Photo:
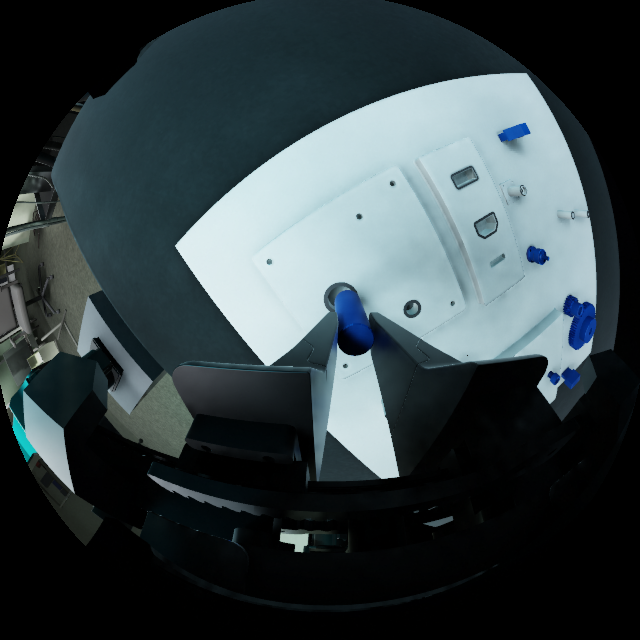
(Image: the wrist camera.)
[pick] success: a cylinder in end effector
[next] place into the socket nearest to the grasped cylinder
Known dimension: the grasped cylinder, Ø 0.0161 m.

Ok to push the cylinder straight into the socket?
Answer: No. Shift the cylinder 3.6 mm to the left and 1.5 mm toward the viewer. Then guide it straight in.
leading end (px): (347, 302)
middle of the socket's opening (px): (341, 299)
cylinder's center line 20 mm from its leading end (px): (350, 314)
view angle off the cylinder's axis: 20°
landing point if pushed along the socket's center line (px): (347, 300)
